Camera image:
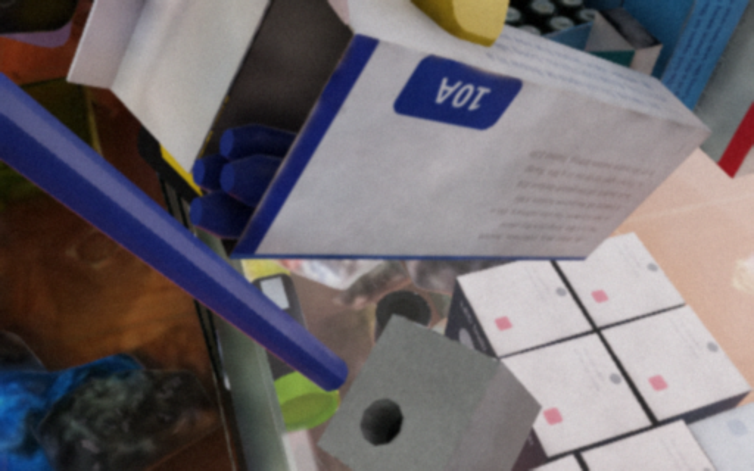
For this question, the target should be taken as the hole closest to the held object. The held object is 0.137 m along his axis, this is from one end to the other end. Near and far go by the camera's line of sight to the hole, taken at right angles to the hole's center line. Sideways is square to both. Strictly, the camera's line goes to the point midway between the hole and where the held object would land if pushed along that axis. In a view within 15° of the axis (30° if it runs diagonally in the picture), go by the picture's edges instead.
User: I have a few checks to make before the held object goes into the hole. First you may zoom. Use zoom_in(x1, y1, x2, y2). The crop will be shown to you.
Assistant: zoom_in(280, 281, 470, 471)
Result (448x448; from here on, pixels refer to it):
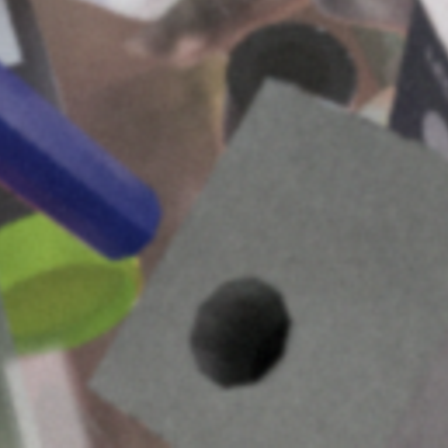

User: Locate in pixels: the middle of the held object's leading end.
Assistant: (125, 222)

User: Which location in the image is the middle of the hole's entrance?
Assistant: (239, 331)

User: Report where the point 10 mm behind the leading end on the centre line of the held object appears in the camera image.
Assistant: (67, 177)

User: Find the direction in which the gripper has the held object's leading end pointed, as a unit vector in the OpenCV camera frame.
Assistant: [0.49, 0.55, 0.67]

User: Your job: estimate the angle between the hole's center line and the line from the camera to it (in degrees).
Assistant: 31

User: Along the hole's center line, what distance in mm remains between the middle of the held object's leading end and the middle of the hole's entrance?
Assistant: 17 mm

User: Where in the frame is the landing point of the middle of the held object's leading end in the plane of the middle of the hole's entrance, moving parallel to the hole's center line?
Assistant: (205, 275)

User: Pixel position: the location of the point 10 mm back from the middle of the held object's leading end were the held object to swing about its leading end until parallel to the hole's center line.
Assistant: (71, 186)

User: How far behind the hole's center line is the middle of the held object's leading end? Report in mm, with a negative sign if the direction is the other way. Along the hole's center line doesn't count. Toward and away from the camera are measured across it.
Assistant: +7

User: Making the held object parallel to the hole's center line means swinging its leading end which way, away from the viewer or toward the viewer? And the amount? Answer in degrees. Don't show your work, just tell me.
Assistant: 6° away

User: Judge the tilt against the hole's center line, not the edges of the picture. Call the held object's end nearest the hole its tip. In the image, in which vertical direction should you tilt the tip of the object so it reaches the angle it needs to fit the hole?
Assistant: Up

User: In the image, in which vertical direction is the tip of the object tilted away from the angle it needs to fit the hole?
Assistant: Down

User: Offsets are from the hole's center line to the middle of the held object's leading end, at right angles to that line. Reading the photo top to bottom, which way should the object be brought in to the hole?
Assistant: Toward the bottom
